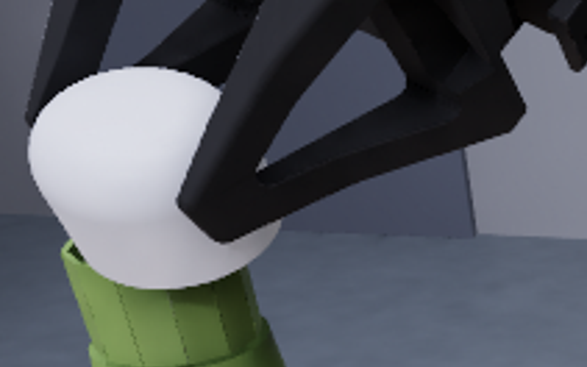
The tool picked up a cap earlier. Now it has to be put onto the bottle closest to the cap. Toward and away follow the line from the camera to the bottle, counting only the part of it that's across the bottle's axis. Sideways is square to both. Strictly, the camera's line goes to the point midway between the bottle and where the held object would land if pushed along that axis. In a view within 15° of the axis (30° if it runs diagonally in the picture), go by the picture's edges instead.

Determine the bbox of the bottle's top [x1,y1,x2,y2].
[61, 215, 236, 269]
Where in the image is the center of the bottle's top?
(151, 240)
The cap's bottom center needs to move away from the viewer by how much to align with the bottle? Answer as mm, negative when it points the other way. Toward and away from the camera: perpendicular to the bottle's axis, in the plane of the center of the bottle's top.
15.3
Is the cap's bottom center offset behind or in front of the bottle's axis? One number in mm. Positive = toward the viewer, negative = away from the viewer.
15.3
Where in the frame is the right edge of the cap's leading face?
(281, 197)
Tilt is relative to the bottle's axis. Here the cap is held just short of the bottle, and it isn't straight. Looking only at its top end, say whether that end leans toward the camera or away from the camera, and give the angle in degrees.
Toward the camera, 20°
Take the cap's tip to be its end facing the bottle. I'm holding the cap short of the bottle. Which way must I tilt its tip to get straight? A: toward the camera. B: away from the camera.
A
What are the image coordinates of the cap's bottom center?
(183, 222)
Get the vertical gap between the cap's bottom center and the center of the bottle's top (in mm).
8.4 mm
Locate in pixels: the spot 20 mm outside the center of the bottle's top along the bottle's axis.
(125, 156)
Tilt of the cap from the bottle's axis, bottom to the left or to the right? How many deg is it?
right, 10°
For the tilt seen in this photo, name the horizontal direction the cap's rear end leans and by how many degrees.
Left, 10°
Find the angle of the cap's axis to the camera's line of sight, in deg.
53°
